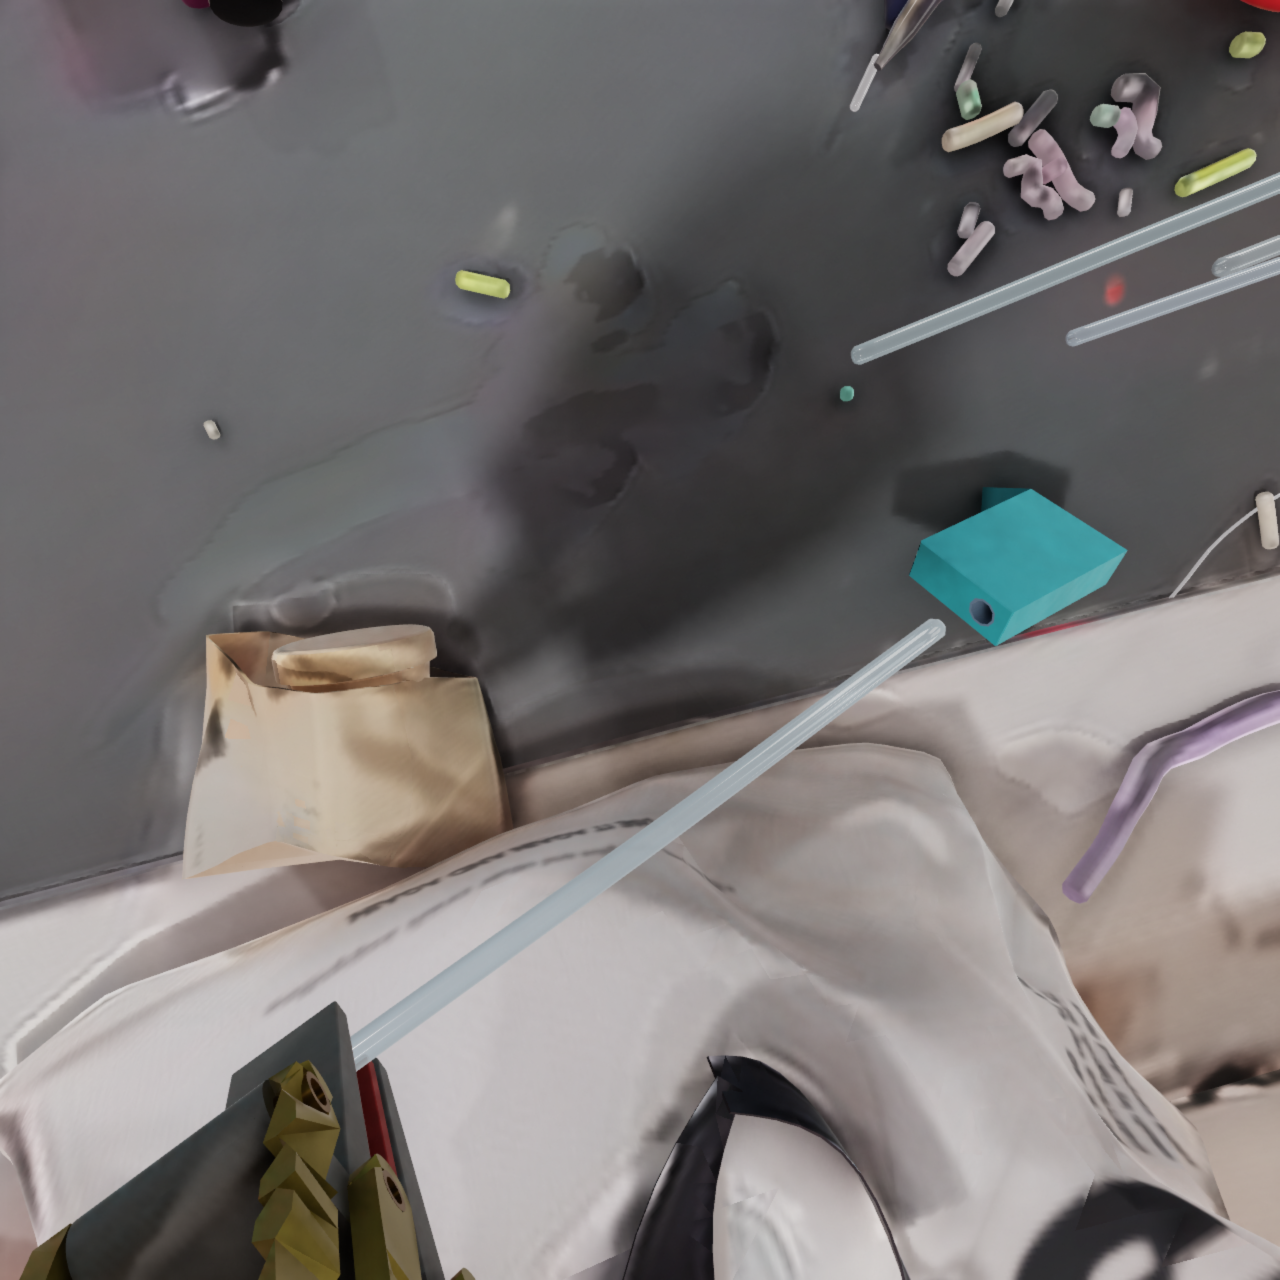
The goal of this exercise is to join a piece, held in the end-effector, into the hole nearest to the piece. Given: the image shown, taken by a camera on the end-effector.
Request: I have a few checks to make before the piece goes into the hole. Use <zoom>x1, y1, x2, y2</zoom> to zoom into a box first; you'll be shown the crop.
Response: <zoom>810, 500, 1010, 700</zoom>
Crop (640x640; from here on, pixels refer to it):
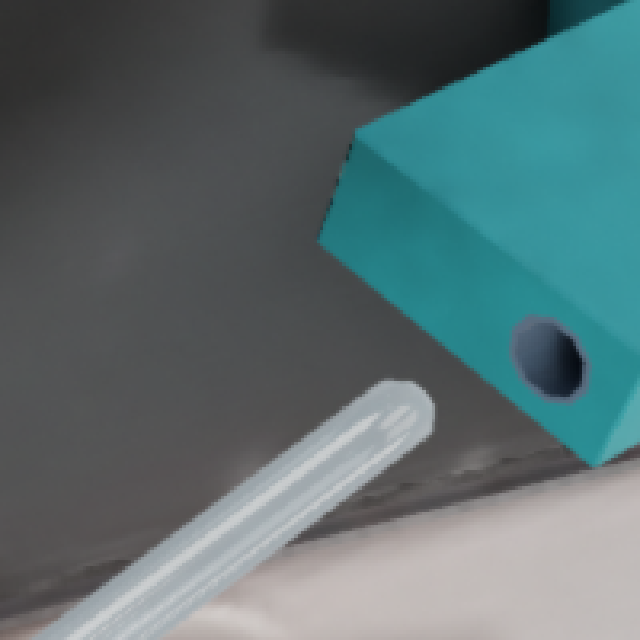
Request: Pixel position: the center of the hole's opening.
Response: x=549, y=359
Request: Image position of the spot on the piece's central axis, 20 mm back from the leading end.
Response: x=276, y=504
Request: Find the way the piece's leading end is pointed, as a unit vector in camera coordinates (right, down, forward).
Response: [0.80, -0.50, 0.34]
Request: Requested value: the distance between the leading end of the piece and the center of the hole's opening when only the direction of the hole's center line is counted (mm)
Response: 16.9
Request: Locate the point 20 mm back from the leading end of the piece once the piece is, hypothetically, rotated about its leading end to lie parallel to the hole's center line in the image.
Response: x=261, y=481
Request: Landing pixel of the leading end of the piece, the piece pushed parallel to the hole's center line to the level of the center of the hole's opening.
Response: x=543, y=332
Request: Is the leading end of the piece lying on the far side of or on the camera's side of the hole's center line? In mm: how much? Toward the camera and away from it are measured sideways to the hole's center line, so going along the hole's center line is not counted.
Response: 1.3 mm to the camera's side
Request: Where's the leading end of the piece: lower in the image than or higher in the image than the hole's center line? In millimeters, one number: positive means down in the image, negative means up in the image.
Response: -2.6
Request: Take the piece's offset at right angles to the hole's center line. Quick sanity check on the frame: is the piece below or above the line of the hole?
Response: Above
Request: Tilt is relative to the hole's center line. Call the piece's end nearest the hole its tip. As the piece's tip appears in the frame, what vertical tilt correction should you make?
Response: Tip tilted down
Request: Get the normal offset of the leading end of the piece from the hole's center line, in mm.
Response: 2.9
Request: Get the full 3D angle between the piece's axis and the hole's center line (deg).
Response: 7
